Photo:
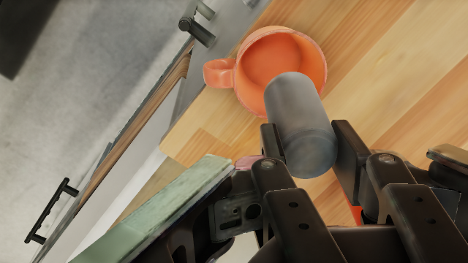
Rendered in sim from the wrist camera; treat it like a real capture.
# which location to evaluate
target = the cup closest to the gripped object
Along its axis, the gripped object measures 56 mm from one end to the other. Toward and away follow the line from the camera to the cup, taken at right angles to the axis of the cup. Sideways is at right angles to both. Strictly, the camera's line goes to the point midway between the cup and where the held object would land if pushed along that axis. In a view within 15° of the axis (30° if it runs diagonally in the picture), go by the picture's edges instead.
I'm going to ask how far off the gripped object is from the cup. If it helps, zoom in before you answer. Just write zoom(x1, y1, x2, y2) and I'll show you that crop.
zoom(190, 0, 410, 220)
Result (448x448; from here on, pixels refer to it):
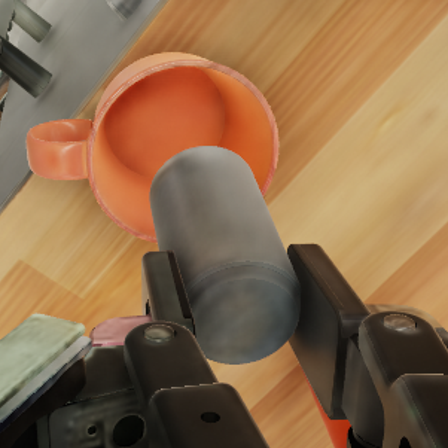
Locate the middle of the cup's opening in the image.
(183, 158)
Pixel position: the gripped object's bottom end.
(201, 192)
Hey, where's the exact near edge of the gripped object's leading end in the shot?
(180, 150)
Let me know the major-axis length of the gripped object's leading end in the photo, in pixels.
107
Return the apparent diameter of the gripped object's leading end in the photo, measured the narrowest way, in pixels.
90
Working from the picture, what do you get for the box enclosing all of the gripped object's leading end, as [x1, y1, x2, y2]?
[149, 144, 254, 237]
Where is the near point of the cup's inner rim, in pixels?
(143, 77)
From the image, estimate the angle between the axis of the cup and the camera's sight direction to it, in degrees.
21
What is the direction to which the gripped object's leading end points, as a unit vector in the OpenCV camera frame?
[-0.03, -0.57, 0.82]
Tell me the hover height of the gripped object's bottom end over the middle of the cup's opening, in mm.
29.4
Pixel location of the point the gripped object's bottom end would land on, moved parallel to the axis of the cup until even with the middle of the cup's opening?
(184, 157)
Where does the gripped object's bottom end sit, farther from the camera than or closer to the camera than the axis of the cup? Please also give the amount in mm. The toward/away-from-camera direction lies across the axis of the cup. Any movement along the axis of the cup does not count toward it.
0.1 mm closer
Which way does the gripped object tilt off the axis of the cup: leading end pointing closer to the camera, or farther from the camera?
closer
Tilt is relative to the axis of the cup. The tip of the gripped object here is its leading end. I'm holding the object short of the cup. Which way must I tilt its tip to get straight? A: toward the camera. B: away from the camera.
B
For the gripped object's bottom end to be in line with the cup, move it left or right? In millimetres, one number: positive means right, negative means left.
-0.3
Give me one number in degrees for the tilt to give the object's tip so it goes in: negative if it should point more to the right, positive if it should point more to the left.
+5°
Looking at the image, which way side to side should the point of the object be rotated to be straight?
Left
